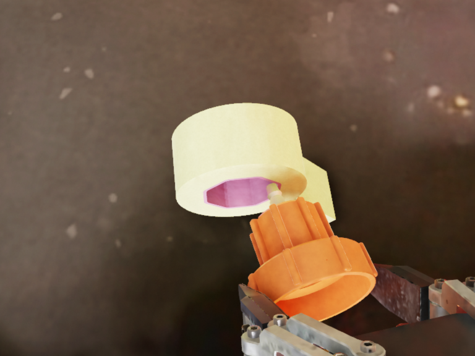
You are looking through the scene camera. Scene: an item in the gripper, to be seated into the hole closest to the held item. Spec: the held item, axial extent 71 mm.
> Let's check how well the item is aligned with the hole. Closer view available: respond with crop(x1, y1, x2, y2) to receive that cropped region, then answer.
crop(140, 100, 390, 350)
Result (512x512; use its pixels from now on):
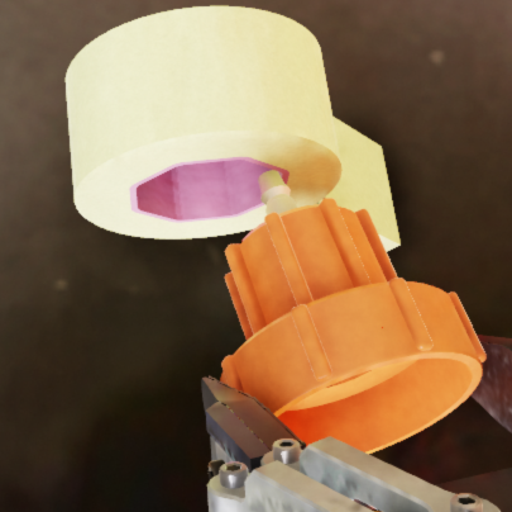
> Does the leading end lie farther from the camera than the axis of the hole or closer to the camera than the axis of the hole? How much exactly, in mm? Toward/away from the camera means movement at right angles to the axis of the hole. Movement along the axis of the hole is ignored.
12.1 mm closer
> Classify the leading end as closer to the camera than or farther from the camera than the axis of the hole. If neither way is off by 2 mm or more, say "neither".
Closer
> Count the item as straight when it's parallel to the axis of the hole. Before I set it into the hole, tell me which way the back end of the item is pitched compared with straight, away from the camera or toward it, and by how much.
Toward the camera by 9.3°
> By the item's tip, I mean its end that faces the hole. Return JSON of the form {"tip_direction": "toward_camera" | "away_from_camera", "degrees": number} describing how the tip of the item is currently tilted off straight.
{"tip_direction": "away_from_camera", "degrees": 9.3}
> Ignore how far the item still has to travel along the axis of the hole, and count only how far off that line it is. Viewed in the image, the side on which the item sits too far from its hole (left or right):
Right
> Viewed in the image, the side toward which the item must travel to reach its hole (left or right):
Left
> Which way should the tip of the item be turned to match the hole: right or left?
Right
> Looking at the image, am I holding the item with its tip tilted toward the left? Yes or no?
Yes
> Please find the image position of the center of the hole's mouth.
(208, 191)
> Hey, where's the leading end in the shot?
(268, 176)
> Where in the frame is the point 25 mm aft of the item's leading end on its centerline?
(299, 254)
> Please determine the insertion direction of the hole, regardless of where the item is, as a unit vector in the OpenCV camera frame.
[-0.11, -0.91, 0.40]
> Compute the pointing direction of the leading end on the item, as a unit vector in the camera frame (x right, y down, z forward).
[-0.29, -0.79, 0.54]
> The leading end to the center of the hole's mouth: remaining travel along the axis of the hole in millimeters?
3.0 mm
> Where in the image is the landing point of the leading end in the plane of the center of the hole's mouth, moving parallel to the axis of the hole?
(266, 166)
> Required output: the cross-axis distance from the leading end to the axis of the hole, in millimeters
20.7
